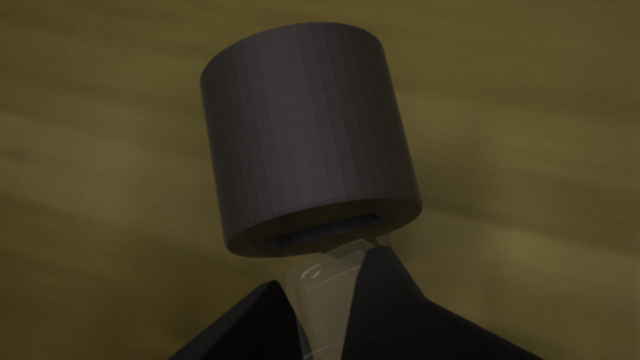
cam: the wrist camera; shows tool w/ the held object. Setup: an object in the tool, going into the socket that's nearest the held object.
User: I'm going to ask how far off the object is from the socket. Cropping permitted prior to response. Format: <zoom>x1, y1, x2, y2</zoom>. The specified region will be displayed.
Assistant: <zoom>240, 140, 460, 360</zoom>
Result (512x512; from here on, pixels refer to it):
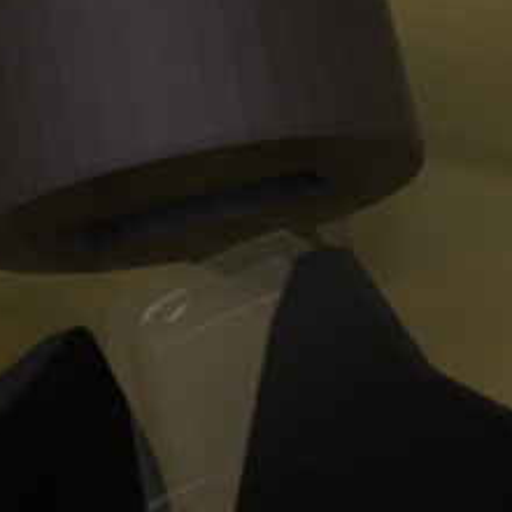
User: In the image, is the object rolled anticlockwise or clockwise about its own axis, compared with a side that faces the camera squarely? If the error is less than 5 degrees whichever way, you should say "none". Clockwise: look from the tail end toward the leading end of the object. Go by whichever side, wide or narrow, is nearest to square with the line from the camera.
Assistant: Anticlockwise
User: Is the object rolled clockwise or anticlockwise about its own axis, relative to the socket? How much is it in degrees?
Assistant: Anticlockwise, 15 degrees
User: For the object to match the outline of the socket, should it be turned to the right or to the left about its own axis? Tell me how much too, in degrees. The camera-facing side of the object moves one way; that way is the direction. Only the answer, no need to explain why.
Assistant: Right, 15 degrees
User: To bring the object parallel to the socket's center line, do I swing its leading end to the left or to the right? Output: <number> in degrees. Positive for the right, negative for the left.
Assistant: 1
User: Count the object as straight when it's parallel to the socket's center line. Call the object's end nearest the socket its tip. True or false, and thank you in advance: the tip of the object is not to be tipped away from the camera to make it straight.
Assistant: True
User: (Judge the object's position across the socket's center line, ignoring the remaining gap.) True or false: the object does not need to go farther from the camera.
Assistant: True
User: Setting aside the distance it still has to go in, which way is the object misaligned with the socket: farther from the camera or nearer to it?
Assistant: Farther
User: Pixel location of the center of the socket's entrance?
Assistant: (198, 212)
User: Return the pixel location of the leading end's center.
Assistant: (211, 278)
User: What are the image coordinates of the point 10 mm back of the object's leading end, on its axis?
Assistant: (241, 410)
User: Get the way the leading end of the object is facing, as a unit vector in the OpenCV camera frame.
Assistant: [-0.19, -0.81, 0.55]
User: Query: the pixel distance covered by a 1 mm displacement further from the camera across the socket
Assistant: 3.3
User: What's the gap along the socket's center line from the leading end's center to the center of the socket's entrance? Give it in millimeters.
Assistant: 4 mm
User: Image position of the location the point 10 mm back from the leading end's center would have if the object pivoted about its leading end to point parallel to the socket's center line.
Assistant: (240, 421)
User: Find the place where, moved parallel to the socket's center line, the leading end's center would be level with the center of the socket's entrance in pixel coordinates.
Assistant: (200, 223)
